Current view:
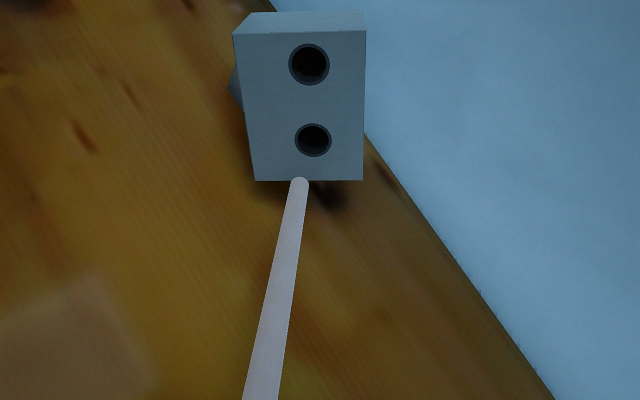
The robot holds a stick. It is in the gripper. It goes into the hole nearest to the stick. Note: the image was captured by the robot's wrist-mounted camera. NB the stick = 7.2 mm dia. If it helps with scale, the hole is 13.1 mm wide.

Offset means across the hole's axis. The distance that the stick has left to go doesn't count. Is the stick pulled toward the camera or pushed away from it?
pushed
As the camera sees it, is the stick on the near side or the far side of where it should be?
the far side
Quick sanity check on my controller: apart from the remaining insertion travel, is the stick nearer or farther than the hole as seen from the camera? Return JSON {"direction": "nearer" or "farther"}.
{"direction": "farther"}
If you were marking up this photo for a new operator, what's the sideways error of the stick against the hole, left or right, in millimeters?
Left, 3 mm
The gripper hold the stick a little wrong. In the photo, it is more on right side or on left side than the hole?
Left side
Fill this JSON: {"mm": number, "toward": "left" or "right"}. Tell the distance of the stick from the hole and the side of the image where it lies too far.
{"mm": 3, "toward": "left"}
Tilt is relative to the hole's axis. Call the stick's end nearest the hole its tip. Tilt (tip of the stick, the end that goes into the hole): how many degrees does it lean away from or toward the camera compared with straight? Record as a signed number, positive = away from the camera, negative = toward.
4°
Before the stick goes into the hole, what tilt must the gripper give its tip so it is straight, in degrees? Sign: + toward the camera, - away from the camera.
+4°
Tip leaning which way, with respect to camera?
Away from the camera.
